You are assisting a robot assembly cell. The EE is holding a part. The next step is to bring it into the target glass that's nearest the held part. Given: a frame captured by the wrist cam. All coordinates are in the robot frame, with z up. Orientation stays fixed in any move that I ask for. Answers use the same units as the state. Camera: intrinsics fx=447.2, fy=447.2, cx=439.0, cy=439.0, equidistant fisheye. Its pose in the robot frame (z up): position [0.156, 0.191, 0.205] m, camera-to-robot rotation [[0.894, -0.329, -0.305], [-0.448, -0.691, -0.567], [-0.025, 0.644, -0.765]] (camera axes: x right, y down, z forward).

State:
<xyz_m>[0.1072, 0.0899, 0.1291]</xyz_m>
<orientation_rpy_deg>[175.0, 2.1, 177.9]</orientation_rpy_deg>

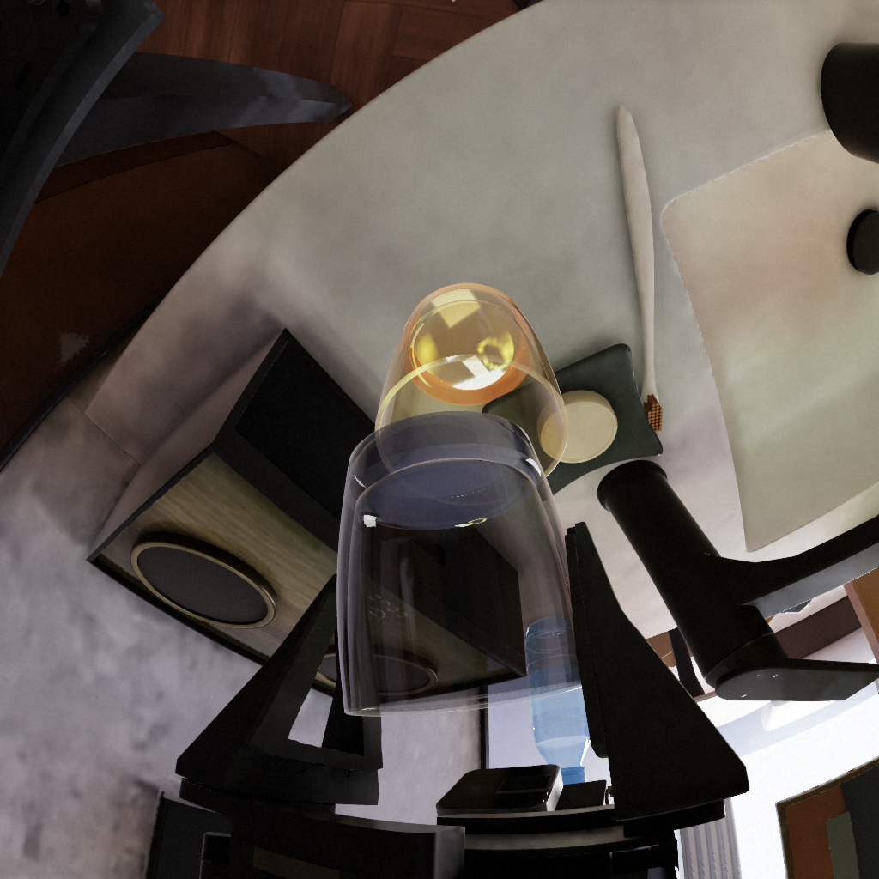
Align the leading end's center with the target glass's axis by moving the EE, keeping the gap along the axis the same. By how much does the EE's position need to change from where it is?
[0.0091, -0.0070, 0.0000]

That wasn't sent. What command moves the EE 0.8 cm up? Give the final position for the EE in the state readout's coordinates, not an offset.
[0.1072, 0.0899, 0.1371]
